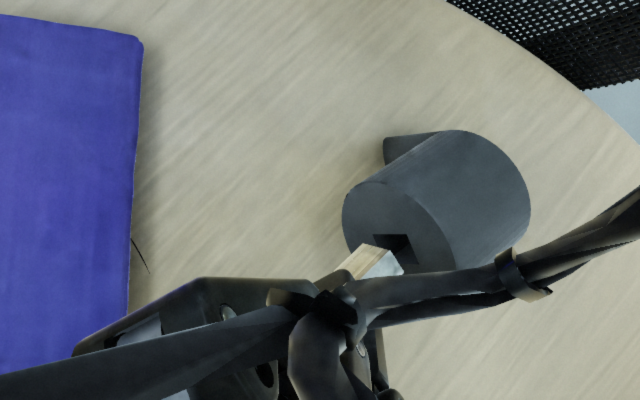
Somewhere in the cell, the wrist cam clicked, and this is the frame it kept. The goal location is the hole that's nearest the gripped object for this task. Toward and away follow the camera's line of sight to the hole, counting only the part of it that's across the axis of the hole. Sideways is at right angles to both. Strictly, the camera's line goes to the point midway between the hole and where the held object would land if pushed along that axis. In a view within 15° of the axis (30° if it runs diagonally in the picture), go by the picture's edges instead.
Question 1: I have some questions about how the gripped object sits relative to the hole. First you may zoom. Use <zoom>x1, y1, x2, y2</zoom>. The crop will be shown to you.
<zoom>340, 180, 460, 300</zoom>
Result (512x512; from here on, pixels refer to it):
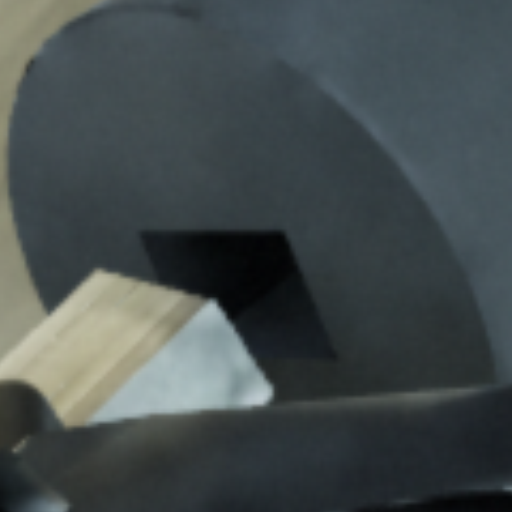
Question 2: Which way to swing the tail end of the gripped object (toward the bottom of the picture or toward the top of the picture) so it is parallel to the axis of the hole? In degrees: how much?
Up, 7°
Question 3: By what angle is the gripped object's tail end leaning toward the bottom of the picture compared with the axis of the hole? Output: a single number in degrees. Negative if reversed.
7
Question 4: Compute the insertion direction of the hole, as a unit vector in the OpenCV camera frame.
[0.70, -0.45, 0.56]
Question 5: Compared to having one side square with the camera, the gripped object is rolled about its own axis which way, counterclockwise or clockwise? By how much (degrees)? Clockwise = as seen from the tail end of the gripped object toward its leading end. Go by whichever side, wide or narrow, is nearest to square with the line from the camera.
Clockwise, 32°
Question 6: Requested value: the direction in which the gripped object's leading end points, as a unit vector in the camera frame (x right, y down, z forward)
[0.70, -0.62, 0.36]
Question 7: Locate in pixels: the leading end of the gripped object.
(186, 327)
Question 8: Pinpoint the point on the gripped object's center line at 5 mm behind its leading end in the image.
(144, 369)
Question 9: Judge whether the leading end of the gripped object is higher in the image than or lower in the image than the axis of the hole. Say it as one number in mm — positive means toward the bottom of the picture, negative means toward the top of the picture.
-0.3
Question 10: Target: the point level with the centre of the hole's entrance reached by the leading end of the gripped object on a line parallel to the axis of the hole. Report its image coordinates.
(253, 276)
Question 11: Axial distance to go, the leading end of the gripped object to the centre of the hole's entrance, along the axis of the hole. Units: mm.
8.3 mm
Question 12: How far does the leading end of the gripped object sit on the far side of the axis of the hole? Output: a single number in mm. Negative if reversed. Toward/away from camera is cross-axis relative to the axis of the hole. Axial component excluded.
-3.4
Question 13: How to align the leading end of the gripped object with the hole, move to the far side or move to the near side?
Far side
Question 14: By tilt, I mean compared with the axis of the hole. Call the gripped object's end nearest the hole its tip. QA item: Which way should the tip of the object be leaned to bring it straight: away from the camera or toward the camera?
The tip should be leaned 13° away from the camera.
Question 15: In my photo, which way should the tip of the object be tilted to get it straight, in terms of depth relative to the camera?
Away from the camera
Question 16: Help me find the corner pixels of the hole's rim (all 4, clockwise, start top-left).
(137, 231), (287, 231), (338, 360), (187, 353)
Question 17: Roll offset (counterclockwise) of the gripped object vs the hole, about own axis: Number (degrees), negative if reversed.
-3
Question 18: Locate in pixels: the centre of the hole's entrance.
(235, 294)
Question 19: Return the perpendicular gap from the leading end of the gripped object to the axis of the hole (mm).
3.4 mm
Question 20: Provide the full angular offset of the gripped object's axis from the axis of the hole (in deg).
15°
